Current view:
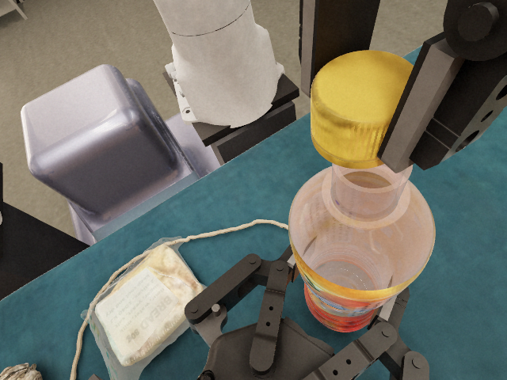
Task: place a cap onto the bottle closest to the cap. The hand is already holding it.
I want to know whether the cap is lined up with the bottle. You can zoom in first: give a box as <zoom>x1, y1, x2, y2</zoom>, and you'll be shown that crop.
<zoom>270, 50, 460, 240</zoom>
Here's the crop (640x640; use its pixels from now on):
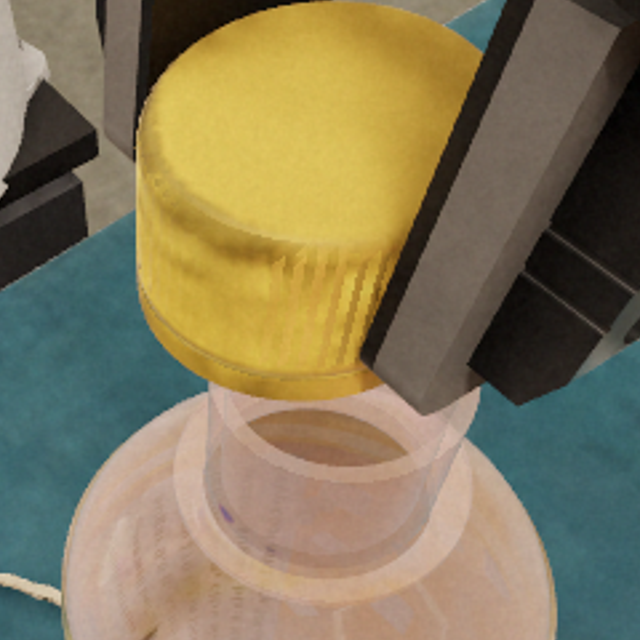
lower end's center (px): (293,272)
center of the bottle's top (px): (340,372)
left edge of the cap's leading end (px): (141,254)
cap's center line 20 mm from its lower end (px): (320,113)
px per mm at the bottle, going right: 10.7
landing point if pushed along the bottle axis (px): (287,310)
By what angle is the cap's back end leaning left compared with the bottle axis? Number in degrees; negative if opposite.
0
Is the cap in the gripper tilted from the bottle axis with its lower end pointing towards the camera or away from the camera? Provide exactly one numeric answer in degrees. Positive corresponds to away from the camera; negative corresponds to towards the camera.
1
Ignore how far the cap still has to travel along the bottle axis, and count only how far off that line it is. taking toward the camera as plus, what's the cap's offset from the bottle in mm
-7 mm
